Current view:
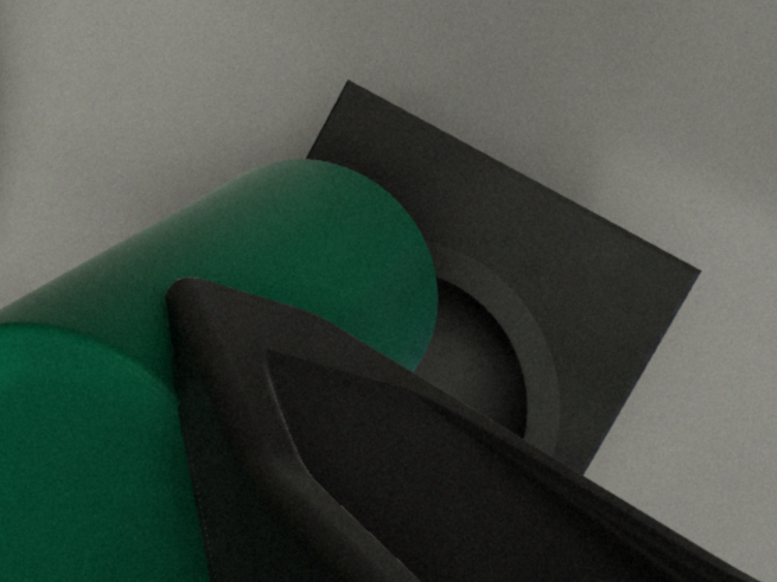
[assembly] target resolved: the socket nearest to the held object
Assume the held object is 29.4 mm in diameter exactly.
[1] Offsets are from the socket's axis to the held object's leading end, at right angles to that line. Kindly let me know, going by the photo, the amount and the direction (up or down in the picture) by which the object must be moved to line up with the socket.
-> Down, 14.7 mm

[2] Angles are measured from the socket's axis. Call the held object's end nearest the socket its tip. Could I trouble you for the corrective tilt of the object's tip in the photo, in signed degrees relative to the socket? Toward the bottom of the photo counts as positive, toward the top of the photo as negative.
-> +15°

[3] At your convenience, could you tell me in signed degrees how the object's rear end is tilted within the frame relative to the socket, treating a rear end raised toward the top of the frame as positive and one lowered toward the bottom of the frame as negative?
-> -15°

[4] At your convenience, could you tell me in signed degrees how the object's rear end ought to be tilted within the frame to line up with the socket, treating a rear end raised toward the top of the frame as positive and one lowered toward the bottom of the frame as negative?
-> +15°

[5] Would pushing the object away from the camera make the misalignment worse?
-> Yes

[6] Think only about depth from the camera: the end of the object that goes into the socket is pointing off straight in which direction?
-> Toward the camera
